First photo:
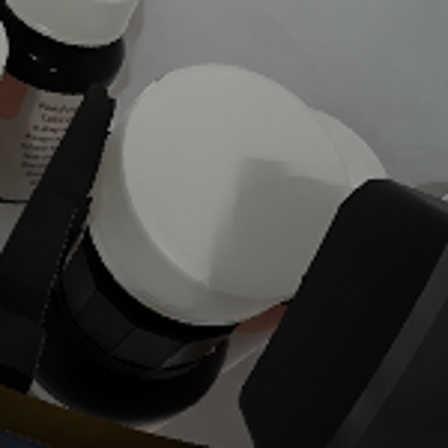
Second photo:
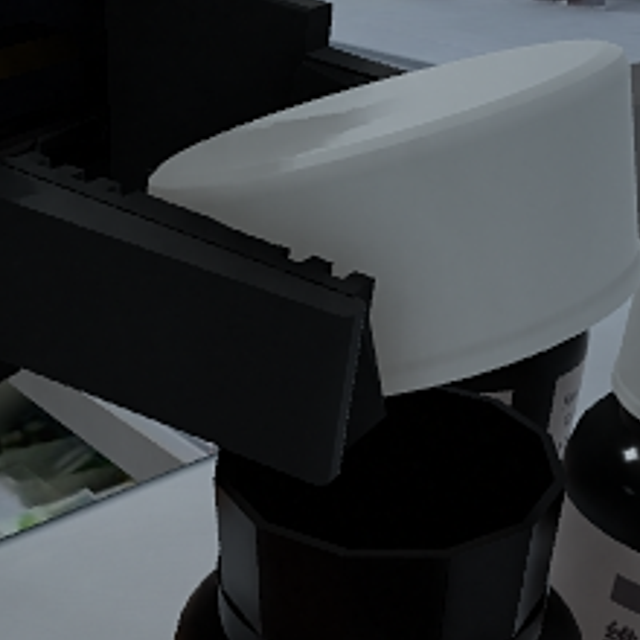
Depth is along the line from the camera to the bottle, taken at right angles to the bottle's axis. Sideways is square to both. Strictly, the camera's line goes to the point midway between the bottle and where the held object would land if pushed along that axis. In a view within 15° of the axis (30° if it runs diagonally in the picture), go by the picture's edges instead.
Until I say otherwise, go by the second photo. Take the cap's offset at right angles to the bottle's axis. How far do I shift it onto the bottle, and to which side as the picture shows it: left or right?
2 mm to the left
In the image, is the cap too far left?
No
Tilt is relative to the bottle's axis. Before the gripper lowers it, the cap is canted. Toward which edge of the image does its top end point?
Left
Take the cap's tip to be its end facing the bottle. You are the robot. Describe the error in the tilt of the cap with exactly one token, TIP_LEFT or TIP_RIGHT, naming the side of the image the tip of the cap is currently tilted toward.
TIP_RIGHT
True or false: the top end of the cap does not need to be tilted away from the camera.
True
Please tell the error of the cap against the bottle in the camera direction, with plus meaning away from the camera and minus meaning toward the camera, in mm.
+1 mm
